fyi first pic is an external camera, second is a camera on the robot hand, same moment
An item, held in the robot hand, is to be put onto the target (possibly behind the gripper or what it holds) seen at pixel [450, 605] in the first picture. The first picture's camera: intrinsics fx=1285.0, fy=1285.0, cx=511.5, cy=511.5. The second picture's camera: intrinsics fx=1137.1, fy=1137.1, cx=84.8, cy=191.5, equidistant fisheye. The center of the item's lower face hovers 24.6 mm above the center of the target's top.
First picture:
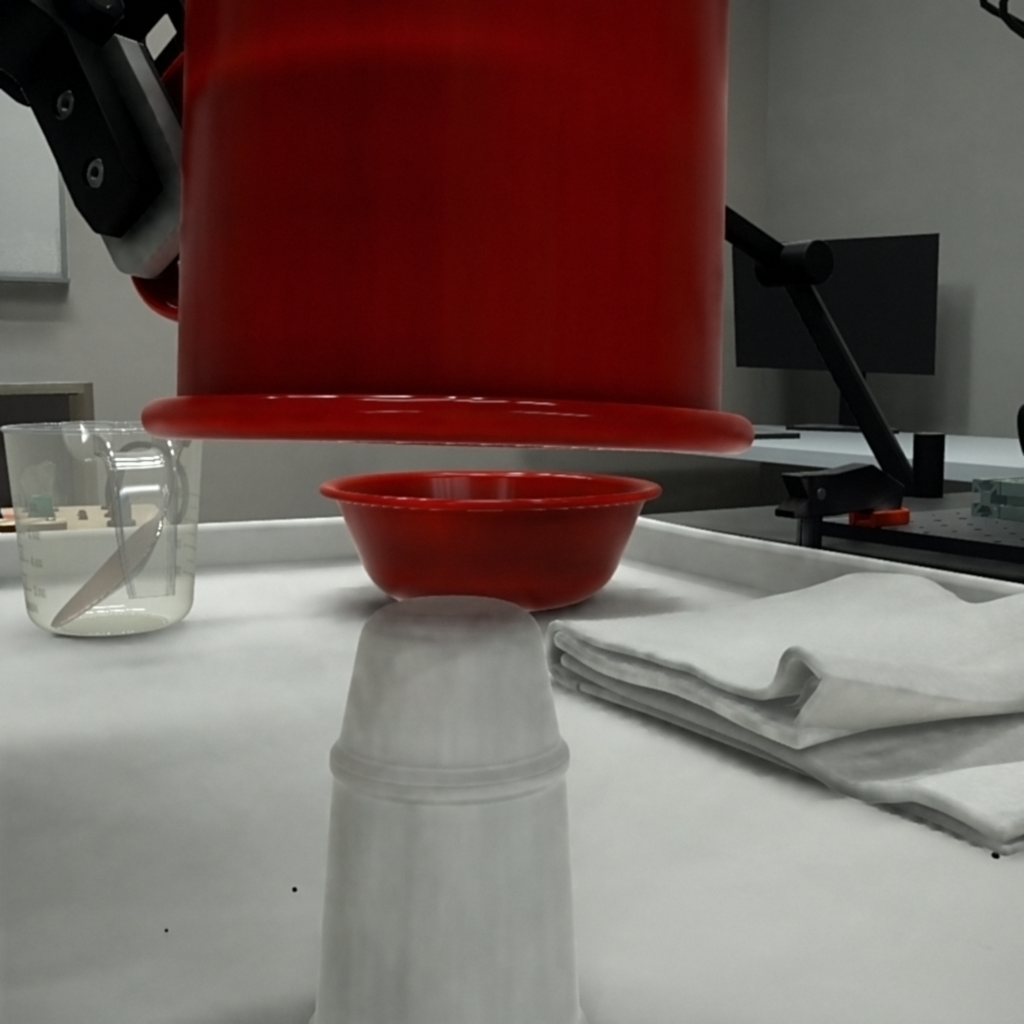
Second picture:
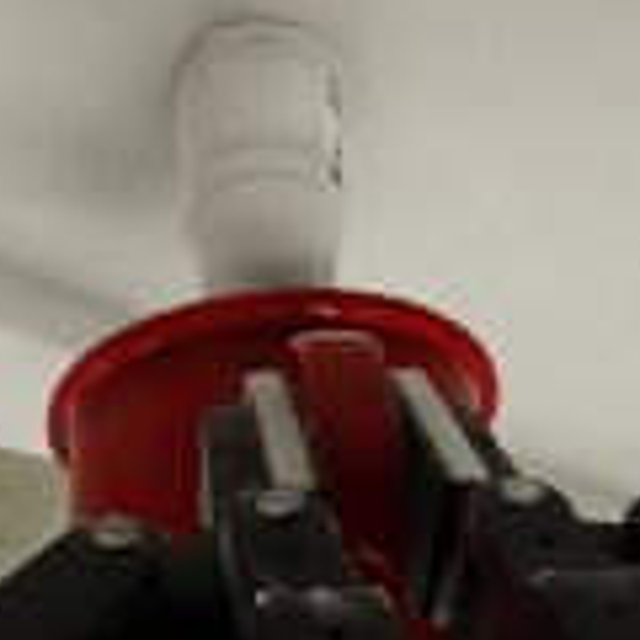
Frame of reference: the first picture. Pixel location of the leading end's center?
(450, 447)
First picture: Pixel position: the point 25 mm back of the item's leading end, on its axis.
(454, 284)
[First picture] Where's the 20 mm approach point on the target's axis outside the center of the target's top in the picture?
(450, 477)
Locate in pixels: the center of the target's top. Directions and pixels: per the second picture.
(269, 315)
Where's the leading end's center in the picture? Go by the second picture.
(272, 414)
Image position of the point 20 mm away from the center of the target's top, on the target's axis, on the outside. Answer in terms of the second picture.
(271, 395)
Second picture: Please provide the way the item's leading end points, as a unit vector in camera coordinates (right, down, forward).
[0.01, -0.75, 0.66]
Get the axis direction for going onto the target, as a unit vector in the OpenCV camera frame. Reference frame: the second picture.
[0.07, -0.75, 0.65]
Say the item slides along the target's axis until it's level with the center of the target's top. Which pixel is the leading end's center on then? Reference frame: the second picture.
(270, 315)
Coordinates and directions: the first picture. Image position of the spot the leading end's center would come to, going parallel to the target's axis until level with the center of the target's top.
(450, 605)
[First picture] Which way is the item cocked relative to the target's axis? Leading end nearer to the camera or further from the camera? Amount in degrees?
3° nearer
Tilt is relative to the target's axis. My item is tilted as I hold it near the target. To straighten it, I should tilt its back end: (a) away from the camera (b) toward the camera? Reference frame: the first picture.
b
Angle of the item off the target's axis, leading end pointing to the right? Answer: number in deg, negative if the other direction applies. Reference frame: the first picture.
-2
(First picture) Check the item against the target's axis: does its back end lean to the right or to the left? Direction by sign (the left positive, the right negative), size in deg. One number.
-2
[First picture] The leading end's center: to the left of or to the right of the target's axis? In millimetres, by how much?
0.0 mm
